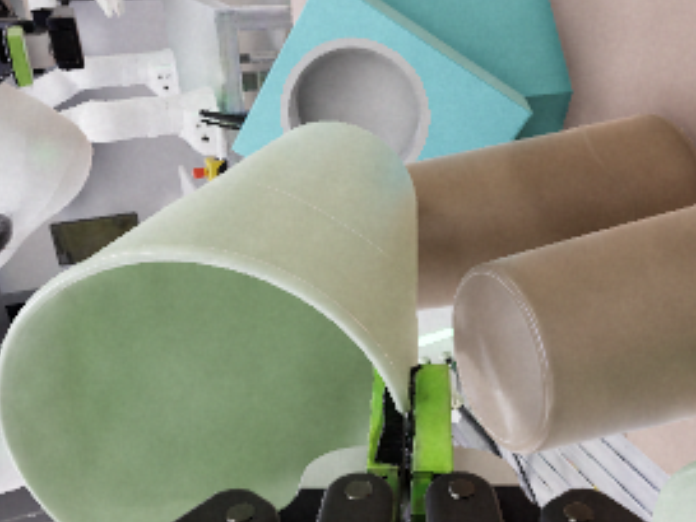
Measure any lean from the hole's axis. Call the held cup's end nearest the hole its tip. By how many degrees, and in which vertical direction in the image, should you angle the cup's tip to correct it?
2° up
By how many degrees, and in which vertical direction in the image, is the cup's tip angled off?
2° down
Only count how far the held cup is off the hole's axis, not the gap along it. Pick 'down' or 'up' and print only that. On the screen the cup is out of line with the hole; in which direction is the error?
down
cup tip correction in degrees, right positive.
-3
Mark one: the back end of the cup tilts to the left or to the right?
left
